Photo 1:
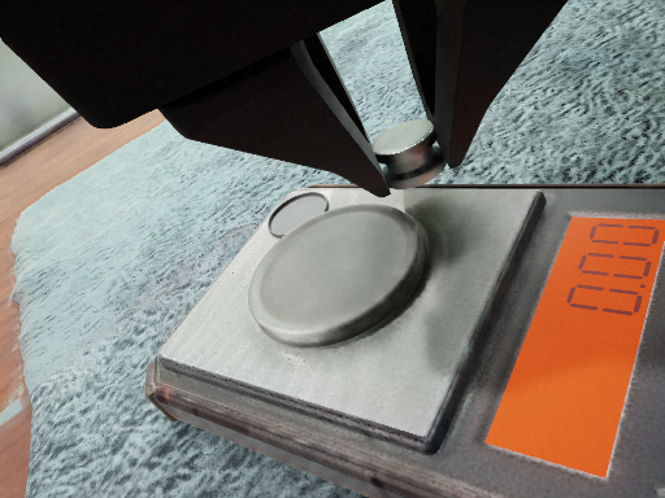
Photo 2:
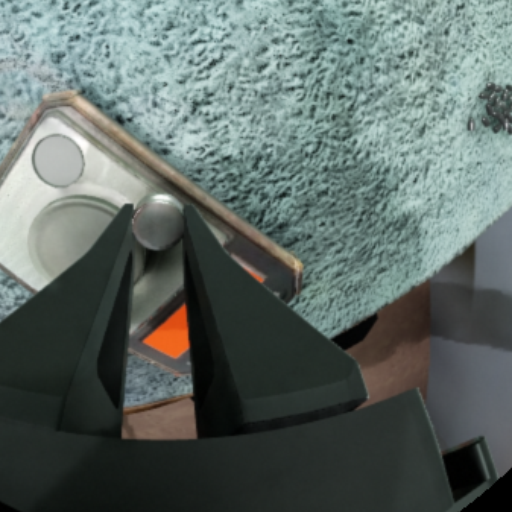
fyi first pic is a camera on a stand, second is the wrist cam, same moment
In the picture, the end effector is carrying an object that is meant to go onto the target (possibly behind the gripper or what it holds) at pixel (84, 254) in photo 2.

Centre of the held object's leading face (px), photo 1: (415, 171)
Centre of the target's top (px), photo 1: (330, 264)
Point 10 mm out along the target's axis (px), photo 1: (313, 234)
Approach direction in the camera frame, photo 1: [0.39, 0.72, 0.58]
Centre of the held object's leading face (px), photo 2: (159, 215)
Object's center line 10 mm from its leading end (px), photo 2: (158, 225)
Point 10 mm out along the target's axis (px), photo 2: (78, 268)
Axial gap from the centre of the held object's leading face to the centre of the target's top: 3.6 mm
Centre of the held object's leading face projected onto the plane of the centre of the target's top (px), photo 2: (159, 211)
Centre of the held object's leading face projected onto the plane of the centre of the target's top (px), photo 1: (419, 182)
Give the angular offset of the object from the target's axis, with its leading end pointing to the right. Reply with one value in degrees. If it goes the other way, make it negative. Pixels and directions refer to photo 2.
1
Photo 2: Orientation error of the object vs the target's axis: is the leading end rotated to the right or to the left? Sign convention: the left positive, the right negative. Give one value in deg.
-1
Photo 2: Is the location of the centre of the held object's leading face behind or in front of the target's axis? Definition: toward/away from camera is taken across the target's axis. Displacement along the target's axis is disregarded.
In front
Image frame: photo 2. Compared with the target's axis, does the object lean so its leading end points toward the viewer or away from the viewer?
Away
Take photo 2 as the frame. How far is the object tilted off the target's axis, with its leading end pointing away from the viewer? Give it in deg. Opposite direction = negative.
4
